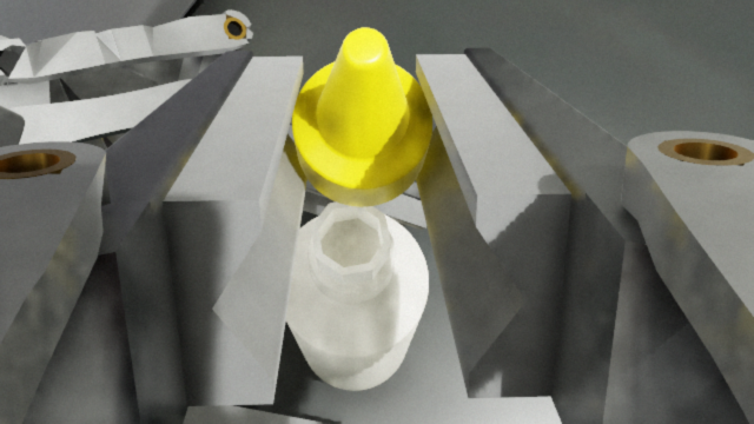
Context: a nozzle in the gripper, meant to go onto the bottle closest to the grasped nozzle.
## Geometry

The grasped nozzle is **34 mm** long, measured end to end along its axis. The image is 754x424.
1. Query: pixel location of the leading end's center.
[361, 146]

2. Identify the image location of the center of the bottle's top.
[350, 235]

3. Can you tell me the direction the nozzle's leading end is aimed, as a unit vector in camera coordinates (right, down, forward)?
[-0.03, 0.25, 0.97]

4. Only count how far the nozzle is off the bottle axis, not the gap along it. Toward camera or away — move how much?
6 mm toward the camera.

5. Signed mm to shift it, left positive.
2 mm

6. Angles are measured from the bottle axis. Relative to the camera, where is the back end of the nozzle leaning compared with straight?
Toward the camera

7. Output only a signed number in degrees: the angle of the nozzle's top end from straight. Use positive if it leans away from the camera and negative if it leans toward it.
-3
